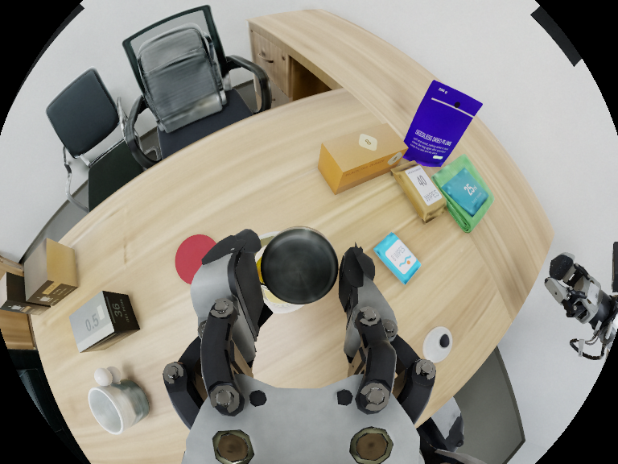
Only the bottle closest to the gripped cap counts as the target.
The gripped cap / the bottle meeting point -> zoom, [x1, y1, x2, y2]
[200, 190, 380, 370]
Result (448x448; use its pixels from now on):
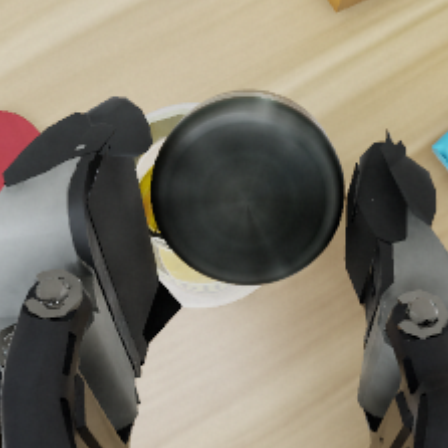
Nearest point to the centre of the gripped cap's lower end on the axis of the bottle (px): (179, 165)
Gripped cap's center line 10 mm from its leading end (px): (247, 187)
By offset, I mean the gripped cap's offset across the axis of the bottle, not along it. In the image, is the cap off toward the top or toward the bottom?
Bottom
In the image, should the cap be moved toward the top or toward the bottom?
Top
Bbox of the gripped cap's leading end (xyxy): [162, 89, 336, 257]
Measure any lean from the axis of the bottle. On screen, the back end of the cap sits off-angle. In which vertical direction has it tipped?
Down
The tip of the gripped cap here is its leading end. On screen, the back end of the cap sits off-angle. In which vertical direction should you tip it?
Up
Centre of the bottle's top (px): (183, 174)
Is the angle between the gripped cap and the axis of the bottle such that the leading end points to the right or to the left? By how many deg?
2 deg right
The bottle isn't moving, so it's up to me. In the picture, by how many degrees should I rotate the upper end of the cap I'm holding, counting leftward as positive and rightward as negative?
-2°
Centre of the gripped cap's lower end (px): (249, 176)
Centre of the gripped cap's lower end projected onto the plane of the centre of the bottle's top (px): (248, 185)
